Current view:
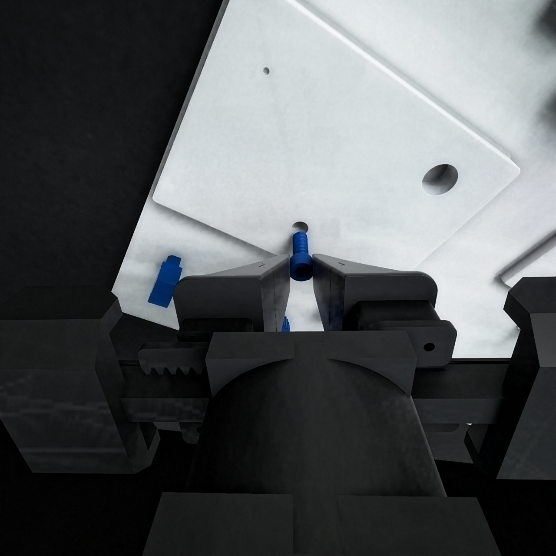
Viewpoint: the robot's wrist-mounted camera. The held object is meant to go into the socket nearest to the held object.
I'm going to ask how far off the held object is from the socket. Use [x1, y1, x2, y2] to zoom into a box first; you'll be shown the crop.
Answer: [240, 200, 340, 300]
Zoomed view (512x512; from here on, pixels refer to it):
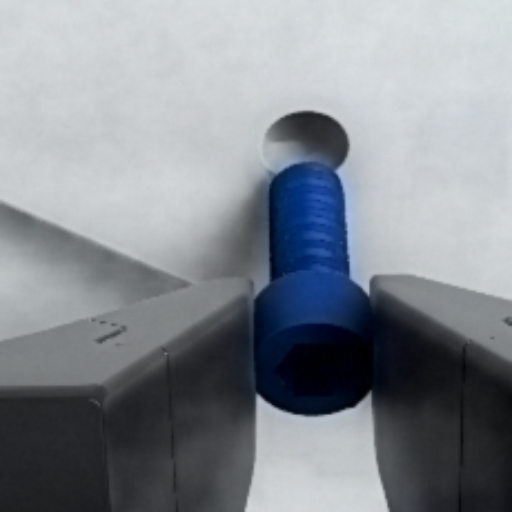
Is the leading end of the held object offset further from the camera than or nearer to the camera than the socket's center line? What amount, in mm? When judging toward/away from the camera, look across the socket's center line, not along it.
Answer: further, 4 mm
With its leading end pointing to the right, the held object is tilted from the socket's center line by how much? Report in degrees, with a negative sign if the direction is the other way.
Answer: 1
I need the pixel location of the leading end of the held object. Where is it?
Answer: (306, 192)
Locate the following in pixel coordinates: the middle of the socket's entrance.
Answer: (304, 147)
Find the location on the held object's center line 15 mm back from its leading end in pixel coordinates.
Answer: (310, 282)
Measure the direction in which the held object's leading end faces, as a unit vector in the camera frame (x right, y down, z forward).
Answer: [0.02, -0.69, 0.72]
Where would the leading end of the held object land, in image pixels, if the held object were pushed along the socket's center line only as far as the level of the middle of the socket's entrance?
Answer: (305, 181)
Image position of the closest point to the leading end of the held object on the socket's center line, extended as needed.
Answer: (305, 158)
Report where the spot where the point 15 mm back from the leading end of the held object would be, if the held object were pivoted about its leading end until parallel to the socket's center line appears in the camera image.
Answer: (313, 282)
